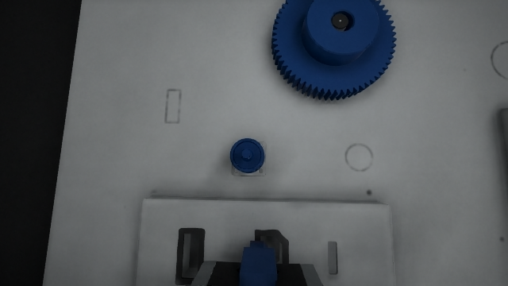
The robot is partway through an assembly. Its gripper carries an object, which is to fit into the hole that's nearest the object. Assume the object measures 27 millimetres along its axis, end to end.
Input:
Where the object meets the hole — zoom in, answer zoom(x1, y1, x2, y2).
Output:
zoom(200, 186, 300, 286)
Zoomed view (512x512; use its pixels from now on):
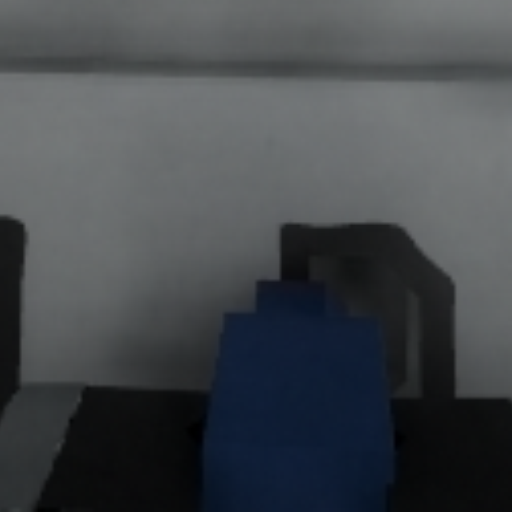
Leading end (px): [300, 377]
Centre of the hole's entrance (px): [364, 366]
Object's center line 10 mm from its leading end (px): [298, 449]
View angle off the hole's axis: 21.7°
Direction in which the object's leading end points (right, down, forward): [0.04, 0.00, 1.00]
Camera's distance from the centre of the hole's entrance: 10.7 cm
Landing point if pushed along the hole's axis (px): [300, 372]
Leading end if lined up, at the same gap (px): [365, 372]

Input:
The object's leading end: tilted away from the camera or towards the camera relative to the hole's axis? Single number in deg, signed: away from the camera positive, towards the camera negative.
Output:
-7.0

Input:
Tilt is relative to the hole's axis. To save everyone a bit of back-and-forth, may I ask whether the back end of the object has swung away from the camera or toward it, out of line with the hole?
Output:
Away
